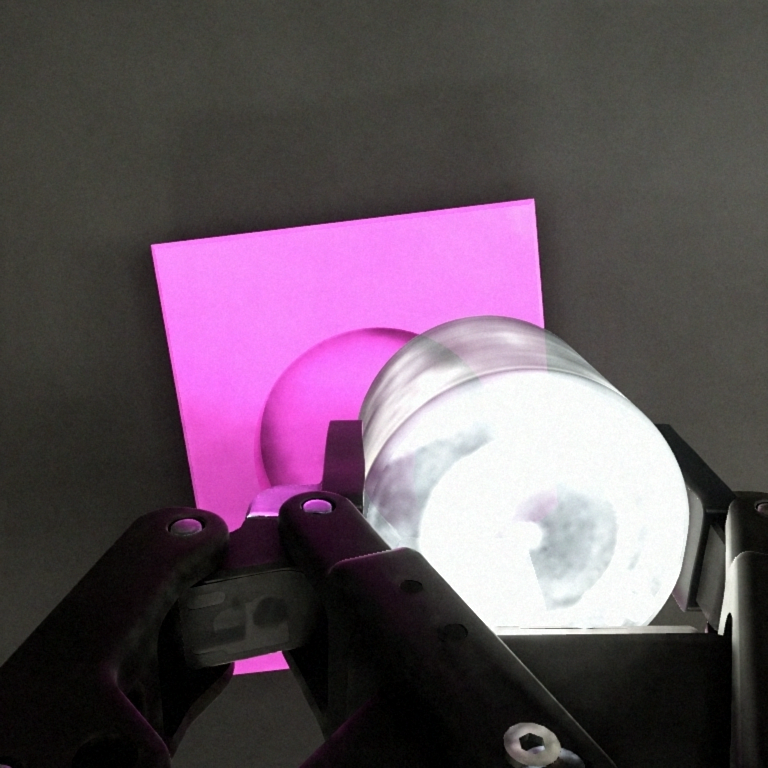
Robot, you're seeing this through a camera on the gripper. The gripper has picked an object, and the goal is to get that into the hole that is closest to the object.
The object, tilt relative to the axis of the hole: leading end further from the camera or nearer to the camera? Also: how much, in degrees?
Nearer, 4°

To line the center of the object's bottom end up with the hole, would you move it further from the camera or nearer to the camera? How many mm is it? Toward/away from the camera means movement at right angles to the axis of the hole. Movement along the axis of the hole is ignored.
Further, 1.4 mm

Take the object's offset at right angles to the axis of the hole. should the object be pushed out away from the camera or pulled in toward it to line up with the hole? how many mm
pushed out away from the camera, 1.4 mm

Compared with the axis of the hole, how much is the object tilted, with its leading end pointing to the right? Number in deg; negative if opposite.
0

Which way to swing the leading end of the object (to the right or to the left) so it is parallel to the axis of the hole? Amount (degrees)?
0°

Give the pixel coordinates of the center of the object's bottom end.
(475, 448)

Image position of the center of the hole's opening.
(371, 458)

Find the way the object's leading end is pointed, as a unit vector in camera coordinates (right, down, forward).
[-0.03, -0.26, 0.96]

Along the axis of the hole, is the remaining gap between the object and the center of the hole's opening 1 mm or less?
No

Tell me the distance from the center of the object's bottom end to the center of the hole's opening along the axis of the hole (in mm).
12.2 mm

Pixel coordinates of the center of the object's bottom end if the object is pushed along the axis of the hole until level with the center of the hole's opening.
(469, 434)
